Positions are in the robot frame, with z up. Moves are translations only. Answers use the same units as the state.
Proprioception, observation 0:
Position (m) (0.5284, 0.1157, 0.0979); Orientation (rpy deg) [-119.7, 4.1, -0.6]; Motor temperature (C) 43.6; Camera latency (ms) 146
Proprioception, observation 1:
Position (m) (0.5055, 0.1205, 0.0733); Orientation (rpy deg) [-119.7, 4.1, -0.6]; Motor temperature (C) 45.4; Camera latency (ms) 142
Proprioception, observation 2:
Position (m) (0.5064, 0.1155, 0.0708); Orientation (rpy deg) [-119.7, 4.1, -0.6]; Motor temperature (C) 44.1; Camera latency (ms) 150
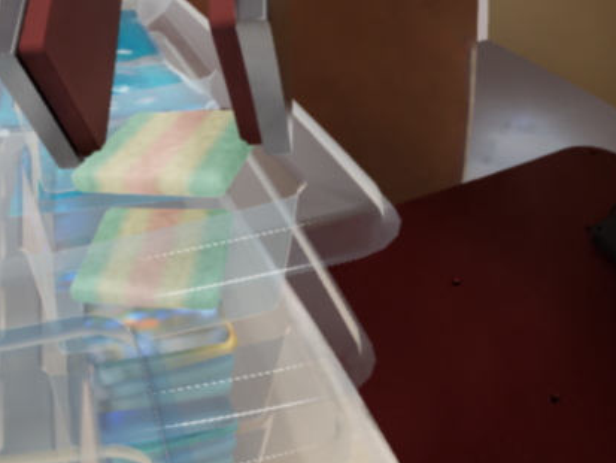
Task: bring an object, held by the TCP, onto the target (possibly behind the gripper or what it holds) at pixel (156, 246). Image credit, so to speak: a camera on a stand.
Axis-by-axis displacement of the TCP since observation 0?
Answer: (-0.0220, -0.0002, -0.0271)

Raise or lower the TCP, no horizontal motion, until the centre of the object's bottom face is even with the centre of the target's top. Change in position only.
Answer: (0.0000, 0.0000, -0.0142)
